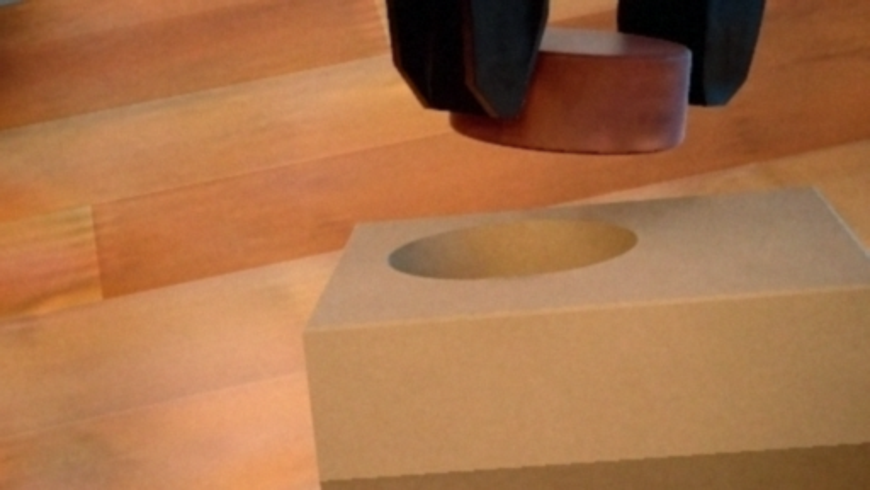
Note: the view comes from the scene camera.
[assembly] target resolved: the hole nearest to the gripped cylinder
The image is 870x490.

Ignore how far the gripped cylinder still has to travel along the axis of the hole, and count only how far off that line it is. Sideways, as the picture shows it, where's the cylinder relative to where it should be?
Too far right

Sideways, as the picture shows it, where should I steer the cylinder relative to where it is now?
Further left

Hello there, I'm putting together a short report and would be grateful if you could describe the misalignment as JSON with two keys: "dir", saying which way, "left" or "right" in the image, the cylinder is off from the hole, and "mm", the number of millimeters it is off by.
{"dir": "right", "mm": 10.8}

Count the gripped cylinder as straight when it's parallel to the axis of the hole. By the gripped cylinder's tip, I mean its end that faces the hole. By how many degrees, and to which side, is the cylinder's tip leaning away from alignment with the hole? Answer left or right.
9 degrees, left

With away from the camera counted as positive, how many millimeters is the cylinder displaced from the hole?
11.1 mm
